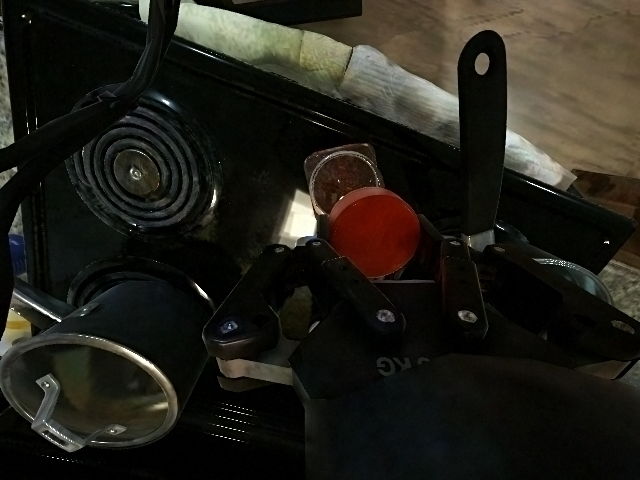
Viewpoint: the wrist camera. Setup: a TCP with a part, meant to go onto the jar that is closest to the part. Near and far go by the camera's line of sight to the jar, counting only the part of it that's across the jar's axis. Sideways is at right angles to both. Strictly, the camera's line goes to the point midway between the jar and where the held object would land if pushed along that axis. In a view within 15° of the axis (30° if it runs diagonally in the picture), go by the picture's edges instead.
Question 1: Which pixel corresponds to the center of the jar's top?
(347, 193)

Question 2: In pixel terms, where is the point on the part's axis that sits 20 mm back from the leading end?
(375, 239)

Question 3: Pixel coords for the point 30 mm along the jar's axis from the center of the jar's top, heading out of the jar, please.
(353, 202)

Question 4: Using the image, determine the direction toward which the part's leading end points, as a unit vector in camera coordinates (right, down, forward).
[-0.04, -0.42, 0.91]

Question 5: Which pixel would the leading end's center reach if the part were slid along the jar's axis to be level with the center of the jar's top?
(365, 223)

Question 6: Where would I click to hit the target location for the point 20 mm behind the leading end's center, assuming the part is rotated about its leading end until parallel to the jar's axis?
(373, 237)

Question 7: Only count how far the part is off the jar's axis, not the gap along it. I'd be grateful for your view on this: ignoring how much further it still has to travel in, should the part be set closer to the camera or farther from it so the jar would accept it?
closer

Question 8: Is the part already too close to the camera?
No
